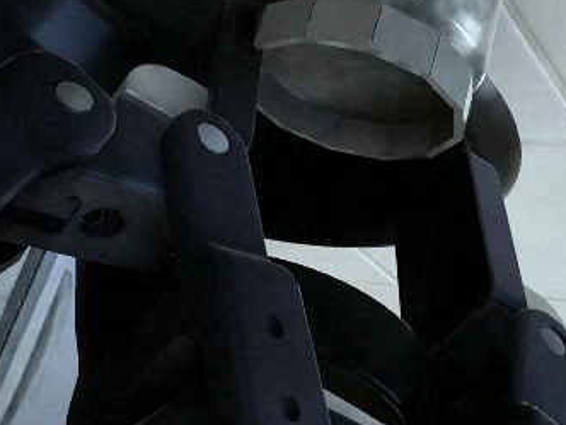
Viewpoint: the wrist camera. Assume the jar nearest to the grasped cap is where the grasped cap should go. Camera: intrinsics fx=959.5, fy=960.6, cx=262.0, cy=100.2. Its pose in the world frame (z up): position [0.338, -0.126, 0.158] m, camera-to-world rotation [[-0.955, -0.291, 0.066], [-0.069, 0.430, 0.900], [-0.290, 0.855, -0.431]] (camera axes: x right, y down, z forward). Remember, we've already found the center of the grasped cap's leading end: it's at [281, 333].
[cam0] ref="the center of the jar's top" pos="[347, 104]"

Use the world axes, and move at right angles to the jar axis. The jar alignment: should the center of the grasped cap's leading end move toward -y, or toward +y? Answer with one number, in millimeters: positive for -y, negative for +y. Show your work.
Move to the right ≈ -0.2 mm, along [-1.00, -0.02, 0.00]
Move away from the viewer ≈ -3.0 mm, along [-0.02, 1.00, 0.00]
y: -0.2 × -0.02 + -3.0 × 1.0 = -3.0 mm
Answer: +3.0

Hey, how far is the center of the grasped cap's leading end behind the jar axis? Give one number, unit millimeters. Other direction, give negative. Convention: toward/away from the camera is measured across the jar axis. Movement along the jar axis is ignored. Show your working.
Leading end at [281, 333], jar at [347, 104]
Gap along the axis ≈ 38.2 mm
Pushed straight on, it lands at [345, 112]
Its miss has a component of 8.3 px away from the viewer
Scale that way ≈ 2.72 px/mm
Offset = 8.3 / 2.72 = 3.1 mm
Answer: +3.1

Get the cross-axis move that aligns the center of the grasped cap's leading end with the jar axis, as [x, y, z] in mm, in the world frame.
[0.2, -3.0, 0.0]

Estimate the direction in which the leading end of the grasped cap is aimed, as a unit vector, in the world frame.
[-0.02, 0.20, -0.98]

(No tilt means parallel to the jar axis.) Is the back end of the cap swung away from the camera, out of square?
No

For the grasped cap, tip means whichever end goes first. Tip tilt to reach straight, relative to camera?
12° toward the camera.
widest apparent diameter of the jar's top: 237 px
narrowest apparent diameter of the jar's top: 106 px
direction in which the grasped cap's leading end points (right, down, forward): [0.29, -0.74, 0.60]
